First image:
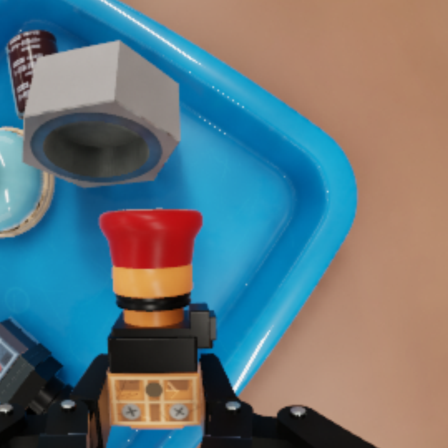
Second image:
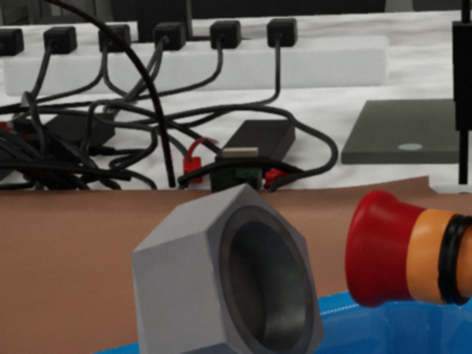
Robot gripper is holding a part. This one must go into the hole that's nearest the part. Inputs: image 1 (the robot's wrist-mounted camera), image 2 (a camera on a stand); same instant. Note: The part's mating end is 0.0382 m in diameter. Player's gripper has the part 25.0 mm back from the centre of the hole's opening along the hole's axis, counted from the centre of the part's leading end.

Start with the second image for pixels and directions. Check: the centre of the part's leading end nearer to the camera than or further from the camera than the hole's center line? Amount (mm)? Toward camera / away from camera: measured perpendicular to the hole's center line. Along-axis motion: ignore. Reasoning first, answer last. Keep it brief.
The second image: leading end at (362, 247), hole at (268, 285)
The first image: leading end at (150, 209), hole at (95, 152)
Let g be the gap along the axis, d the offset away from the second image's camera, and s the offset downward in the second image
s ≈ -3.9 mm
In the second image it looks 32.7 mm out along the axis: 0.85 g + 0.52 d = 32.7
In the first image it looks 21.7 mm across the axis (right is positive): 1.0 d + 0.02 s = 21.7
Solving: g = 25.1 mm, d = 21.8 mm
=> 21.8 mm further
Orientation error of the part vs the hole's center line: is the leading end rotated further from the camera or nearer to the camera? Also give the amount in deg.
5 deg nearer
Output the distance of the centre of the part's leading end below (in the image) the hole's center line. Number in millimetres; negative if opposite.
-3.9
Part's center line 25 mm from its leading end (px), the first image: (152, 276)
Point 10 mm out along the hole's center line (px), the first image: (94, 174)
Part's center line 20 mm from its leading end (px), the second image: (421, 255)
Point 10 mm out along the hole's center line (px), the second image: (294, 278)
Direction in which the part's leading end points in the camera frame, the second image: [-0.89, -0.10, 0.45]
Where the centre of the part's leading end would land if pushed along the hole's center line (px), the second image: (298, 265)
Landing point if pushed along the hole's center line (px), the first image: (151, 151)
